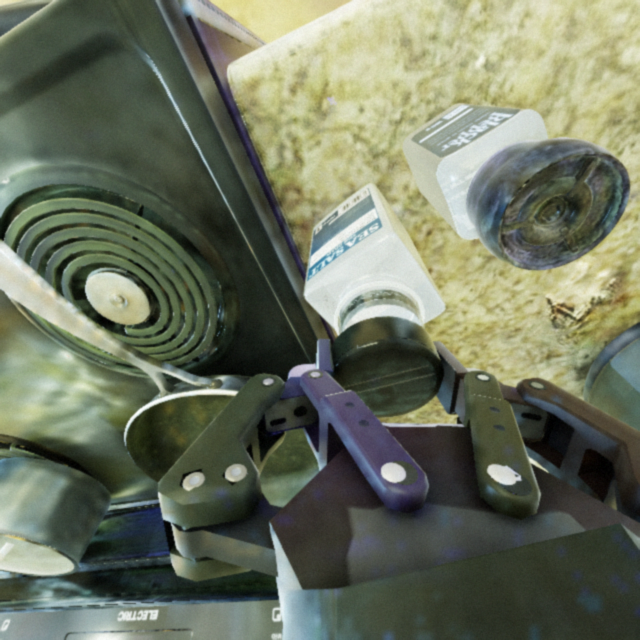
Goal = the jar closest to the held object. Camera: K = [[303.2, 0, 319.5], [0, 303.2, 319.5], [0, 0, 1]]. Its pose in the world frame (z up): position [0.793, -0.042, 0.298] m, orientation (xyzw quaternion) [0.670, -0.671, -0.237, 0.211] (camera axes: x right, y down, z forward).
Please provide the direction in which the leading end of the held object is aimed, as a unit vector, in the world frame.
[0.01, 0.02, -1.00]
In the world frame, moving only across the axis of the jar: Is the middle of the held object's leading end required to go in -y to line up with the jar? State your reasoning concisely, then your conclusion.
Move right ≈ 2.8 mm, along [0.24, -0.97, 0.00]
Move away from the camera ≈ 2.3 mm, along [-0.97, -0.24, 0.00]
y: 2.8 × -0.97 + 2.3 × -0.24 = -3.3 mm
Answer: yes
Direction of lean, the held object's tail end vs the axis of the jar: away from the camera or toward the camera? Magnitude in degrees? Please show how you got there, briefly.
If it were straight, the held object would be seen about 44° from end-on
It's seen about 45° from end-on
Its tail end leans 45 - 44 = 1° away from the camera, so its leading end points toward the camera
Answer: away, 1 degree
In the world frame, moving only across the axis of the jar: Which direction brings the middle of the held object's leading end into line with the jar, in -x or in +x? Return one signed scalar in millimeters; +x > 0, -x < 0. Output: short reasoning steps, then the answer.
Move right ≈ 2.8 mm, along [0.24, -0.97, 0.00]
Move away from the camera ≈ 2.3 mm, along [-0.97, -0.24, 0.00]
x: 2.8 × 0.24 + 2.3 × -0.97 = -1.6 mm
Answer: -1.6
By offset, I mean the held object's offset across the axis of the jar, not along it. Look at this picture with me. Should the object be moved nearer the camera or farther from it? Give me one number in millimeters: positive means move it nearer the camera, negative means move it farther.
-2.3 mm
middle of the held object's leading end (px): (380, 356)
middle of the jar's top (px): (382, 337)
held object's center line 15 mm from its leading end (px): (384, 378)
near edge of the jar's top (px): (375, 303)
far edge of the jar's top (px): (387, 366)
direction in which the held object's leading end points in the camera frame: [0.02, -0.61, 0.80]
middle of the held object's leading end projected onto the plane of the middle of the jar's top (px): (376, 335)
